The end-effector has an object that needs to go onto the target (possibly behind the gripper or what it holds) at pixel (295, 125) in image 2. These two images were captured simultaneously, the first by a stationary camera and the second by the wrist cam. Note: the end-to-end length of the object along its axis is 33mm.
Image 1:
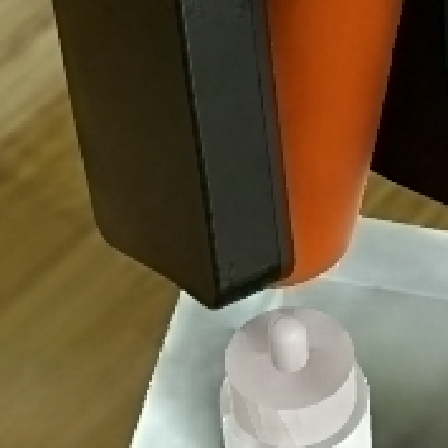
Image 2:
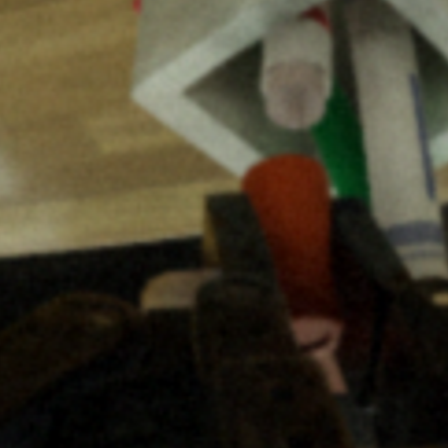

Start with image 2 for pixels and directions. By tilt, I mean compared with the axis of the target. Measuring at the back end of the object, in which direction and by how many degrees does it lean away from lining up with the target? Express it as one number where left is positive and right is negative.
-6°

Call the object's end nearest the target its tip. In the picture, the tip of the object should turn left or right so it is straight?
right

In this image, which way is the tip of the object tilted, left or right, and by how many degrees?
Left, 6 degrees

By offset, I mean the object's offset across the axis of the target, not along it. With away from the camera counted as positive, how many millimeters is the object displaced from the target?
-2.5 mm

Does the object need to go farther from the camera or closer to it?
Farther from the camera, by 2.5 mm.

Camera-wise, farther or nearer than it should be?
Nearer

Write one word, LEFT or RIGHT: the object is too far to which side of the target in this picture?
LEFT

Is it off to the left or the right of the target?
left

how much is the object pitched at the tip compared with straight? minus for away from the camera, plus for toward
-2°

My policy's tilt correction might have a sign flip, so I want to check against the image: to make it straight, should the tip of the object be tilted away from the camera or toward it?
The tip should be tilted toward the camera.
